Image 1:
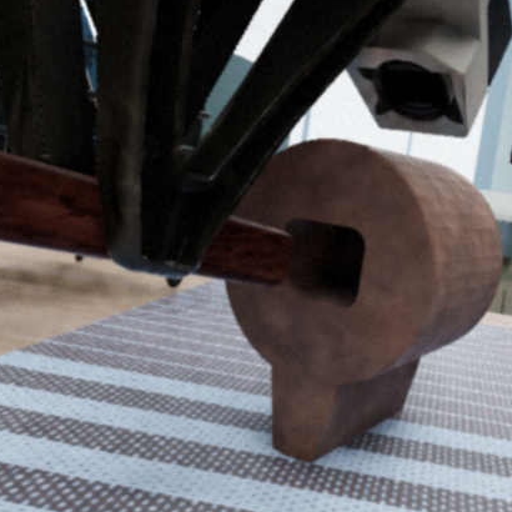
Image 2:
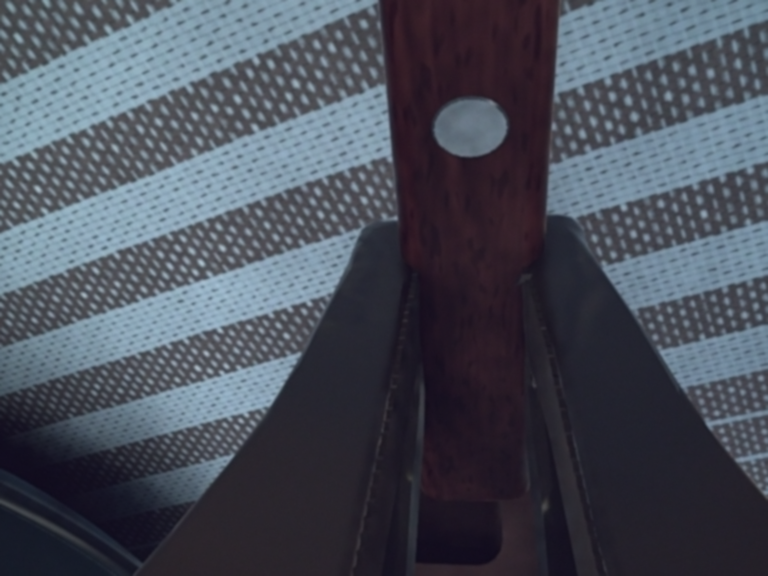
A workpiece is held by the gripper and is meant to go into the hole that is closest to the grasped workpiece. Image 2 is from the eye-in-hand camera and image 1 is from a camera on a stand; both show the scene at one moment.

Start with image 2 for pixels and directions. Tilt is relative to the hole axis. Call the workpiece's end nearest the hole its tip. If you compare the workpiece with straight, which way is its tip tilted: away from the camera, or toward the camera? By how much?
Away from the camera, 10 degrees
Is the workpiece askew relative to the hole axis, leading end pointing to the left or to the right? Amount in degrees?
1 degree right
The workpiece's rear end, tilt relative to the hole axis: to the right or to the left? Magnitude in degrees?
1 degree left
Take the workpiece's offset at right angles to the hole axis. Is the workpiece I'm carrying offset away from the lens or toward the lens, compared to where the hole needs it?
It's offset toward the lens.
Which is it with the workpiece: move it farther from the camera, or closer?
Move it farther from the camera, 1 mm.
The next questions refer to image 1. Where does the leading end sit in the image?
(265, 256)
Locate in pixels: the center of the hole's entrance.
(319, 262)
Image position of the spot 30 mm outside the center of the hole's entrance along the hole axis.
(221, 270)
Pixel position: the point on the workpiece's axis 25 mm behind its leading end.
(175, 236)
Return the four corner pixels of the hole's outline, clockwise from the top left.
(286, 214), (367, 231), (354, 312), (274, 291)
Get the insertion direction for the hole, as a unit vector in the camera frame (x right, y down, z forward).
[0.42, 0.01, 0.91]
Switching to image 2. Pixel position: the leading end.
(474, 470)
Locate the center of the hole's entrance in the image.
(431, 511)
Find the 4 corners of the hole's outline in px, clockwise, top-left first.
(368, 463), (500, 466), (503, 566), (356, 561)
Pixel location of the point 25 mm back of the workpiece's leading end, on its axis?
(473, 362)
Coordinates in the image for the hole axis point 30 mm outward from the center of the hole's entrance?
(423, 364)
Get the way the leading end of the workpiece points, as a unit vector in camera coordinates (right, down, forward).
[0.09, 0.65, 0.76]
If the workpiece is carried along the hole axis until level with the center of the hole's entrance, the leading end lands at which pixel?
(474, 516)
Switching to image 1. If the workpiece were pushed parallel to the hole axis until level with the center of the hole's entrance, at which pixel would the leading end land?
(295, 254)
